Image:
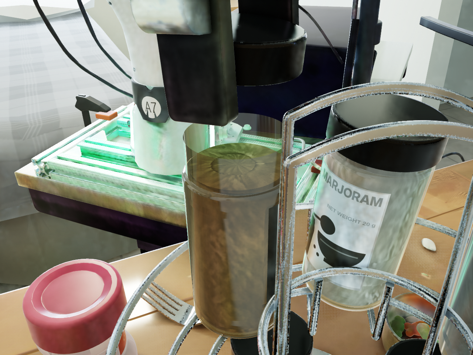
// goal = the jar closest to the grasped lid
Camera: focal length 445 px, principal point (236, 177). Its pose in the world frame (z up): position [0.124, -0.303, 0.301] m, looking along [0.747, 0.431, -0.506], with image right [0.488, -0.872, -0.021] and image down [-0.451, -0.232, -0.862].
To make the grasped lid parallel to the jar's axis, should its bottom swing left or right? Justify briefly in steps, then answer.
Bottom at (236, 63)
10 mm back along its center line: (238, 33)
If it were straight, that would be at (235, 33)
The difference has a component of 2.7 px right
At about 3.03 px/mm, that's 2.7 / 3.03 = 0.9 mm
Its tail end leans asin(0.9 / 10) = 5° that way, so its bottom points left
=> Right

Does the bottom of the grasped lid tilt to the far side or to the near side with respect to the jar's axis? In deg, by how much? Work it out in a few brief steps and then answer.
If it were straight, the grasped lid would be seen about 74° from end-on
It's seen about 73° from end-on
Its tail end leans 74 - 73 = 1° to the near side, so its bottom points to the far side
=> 1 degree to the far side

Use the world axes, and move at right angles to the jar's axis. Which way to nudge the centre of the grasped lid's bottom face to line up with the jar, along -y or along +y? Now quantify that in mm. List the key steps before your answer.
Move right ≈ -0.4 mm, along [0.50, -0.87, 0.00]
Move to the far side ≈ 0.1 mm, along [0.87, 0.50, 0.00]
y: -0.4 × -0.87 + 0.1 × 0.5 = 0.4 mm
=> 0.4 mm +y

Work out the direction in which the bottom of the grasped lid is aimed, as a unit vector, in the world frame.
[-0.03, 0.08, -1.00]

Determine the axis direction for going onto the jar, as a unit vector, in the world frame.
[0.00, 0.00, -1.00]

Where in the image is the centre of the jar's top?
(237, 164)

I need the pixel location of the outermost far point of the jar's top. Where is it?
(237, 142)

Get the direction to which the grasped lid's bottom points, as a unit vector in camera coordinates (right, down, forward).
[-0.07, 0.85, 0.51]

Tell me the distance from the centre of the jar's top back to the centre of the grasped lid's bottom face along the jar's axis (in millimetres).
39.1

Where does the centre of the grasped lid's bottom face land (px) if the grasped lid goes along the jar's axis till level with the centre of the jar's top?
(238, 164)
